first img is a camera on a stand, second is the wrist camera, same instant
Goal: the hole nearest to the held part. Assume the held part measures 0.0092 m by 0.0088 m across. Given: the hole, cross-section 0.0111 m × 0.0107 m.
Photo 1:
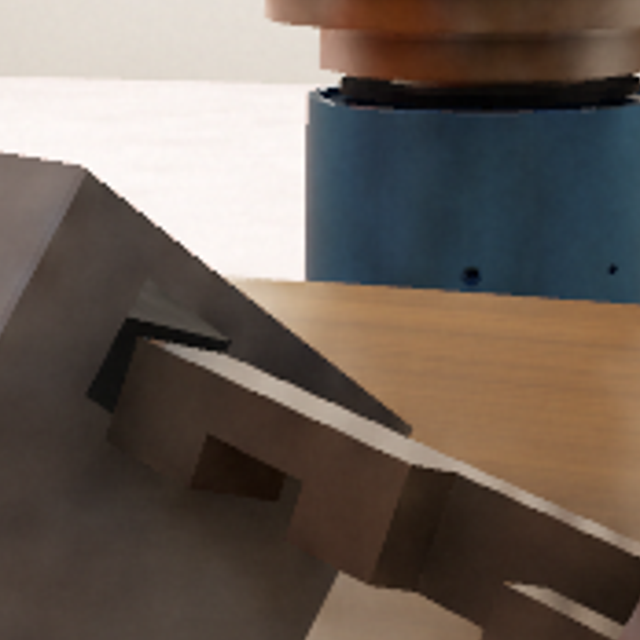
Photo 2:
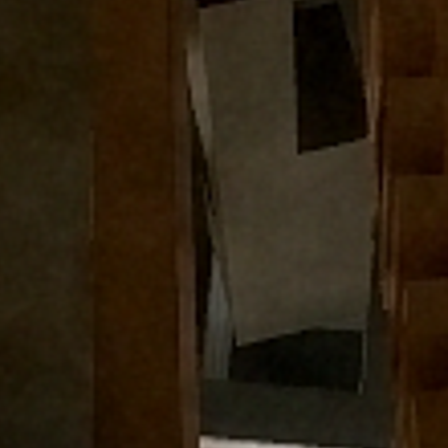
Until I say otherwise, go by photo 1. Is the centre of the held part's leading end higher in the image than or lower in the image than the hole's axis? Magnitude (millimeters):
Lower, 2 mm

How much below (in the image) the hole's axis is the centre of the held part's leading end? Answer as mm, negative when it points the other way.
2

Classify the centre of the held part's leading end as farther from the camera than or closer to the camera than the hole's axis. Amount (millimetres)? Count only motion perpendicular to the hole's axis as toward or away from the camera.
0 mm

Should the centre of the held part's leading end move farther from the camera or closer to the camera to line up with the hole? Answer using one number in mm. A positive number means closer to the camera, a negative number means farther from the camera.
0

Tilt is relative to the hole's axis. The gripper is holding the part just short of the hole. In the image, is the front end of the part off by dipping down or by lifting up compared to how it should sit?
up

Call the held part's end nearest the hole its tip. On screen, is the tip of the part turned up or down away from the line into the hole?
up

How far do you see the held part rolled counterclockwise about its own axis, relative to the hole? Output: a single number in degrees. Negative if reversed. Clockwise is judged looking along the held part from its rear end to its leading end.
19.1

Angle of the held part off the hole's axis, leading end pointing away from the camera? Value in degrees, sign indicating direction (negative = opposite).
1.1
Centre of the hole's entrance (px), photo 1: (159, 368)
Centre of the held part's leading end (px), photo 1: (165, 397)
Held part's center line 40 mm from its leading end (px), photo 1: (537, 583)
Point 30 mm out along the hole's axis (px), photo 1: (442, 444)
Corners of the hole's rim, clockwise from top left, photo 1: (147, 277), (231, 342), (172, 456), (85, 395)
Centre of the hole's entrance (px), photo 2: (288, 308)
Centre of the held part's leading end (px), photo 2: (287, 270)
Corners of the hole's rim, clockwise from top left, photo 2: (216, 226), (374, 240), (361, 392), (200, 378)
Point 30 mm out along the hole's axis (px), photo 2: (281, 199)
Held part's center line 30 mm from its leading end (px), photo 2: (279, 90)
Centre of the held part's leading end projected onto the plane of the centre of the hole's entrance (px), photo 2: (287, 277)
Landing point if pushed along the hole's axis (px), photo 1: (149, 393)
